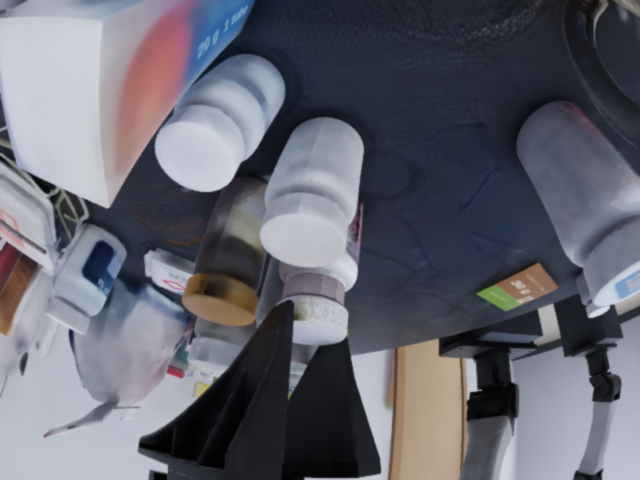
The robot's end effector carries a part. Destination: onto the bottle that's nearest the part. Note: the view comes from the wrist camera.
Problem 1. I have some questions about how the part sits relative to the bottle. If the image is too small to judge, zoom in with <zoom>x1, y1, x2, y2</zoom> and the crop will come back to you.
<zoom>240, 240, 370, 370</zoom>
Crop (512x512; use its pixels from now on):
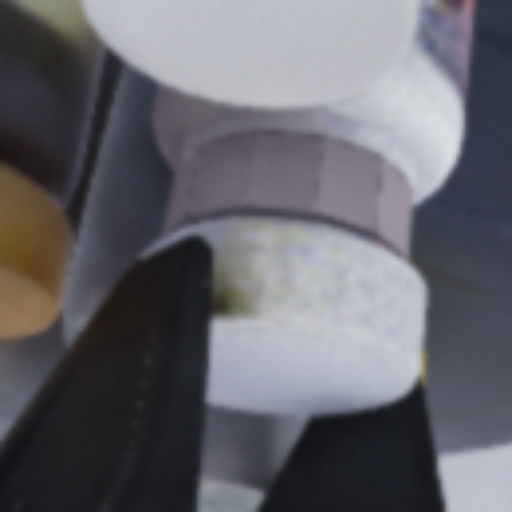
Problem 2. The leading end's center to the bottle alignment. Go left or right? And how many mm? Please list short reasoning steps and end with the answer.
Leading end at (285, 275), bottle at (286, 262)
Gap along the axis ≈ 1.0 mm
Pushed straight on, it lands at (286, 268)
Its miss has a component of 0.9 px right
Scale that way ≈ 7.83 px/mm
Offset = 0.9 / 7.83 = 0.1 mm
Answer: left, 0.1 mm
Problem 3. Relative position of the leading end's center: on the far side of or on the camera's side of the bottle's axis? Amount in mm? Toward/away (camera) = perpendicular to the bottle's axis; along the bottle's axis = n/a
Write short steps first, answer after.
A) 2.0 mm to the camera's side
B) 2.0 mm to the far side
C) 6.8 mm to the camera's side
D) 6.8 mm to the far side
Leading end at (285, 275), bottle at (286, 262)
Gap along the axis ≈ 1.0 mm
Pushed straight on, it lands at (286, 268)
Its miss has a component of 6.0 px away from the camera
Scale that way ≈ 3.01 px/mm
Offset = 6.0 / 3.01 = 2.0 mm
Answer: B
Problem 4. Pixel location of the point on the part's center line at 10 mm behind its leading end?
(276, 348)
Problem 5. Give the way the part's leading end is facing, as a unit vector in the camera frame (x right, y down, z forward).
[0.10, -0.79, 0.60]
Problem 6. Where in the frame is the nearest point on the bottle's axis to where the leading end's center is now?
(285, 269)
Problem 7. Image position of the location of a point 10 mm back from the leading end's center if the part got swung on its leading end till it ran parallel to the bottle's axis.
(275, 348)
